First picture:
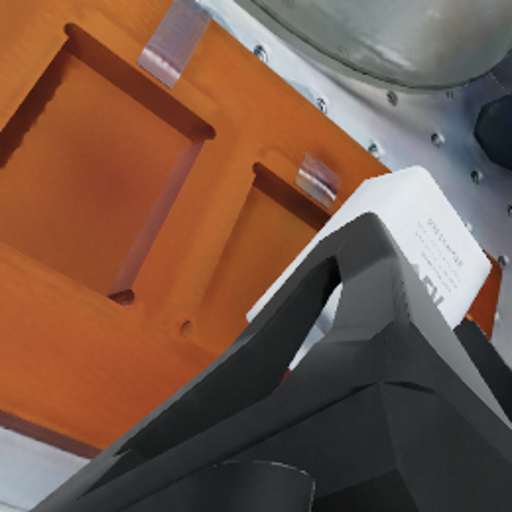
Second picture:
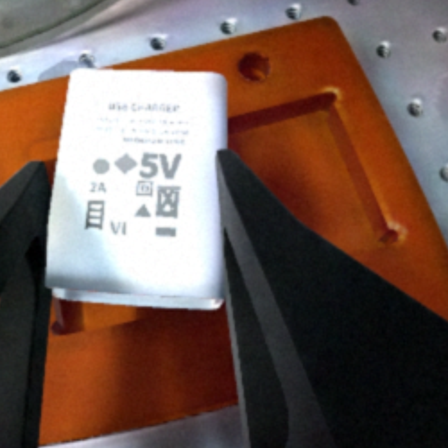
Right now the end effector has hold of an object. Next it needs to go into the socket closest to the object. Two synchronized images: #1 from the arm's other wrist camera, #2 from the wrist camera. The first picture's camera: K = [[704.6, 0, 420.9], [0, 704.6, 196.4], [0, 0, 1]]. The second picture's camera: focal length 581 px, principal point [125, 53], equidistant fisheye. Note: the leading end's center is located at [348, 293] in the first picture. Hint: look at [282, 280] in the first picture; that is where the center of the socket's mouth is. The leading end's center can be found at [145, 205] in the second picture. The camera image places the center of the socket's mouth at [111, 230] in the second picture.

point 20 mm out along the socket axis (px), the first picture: [338, 267]
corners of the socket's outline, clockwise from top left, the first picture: [256, 158], [362, 238], [310, 406], [177, 335]
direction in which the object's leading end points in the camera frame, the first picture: [-0.69, 0.16, 0.70]
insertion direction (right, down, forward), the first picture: [-0.74, 0.22, 0.63]
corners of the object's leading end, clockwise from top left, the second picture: [85, 110], [220, 114], [214, 309], [63, 299]
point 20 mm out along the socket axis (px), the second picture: [101, 201]
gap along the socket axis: 1.45 cm
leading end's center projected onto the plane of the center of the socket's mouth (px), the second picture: [148, 226]
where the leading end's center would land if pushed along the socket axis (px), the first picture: [308, 301]

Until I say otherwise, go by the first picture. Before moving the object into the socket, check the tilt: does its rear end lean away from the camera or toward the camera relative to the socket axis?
toward

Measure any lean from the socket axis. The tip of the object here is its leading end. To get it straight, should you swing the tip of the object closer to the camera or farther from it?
closer

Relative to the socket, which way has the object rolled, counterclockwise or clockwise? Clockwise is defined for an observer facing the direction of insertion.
clockwise

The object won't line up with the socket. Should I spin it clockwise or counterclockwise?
Spin it 18° counterclockwise.

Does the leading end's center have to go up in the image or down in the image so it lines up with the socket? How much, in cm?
0.64 cm up

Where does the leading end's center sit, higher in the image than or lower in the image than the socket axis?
lower

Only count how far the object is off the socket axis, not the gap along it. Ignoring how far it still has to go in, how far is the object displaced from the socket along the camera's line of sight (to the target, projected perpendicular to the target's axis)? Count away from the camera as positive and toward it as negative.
+6.7 mm

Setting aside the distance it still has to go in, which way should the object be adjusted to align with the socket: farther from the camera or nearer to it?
Nearer

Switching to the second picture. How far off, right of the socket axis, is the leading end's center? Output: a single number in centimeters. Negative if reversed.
0.93

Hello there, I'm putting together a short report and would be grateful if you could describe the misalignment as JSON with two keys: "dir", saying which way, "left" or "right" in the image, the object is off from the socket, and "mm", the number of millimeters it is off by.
{"dir": "right", "mm": 9.3}
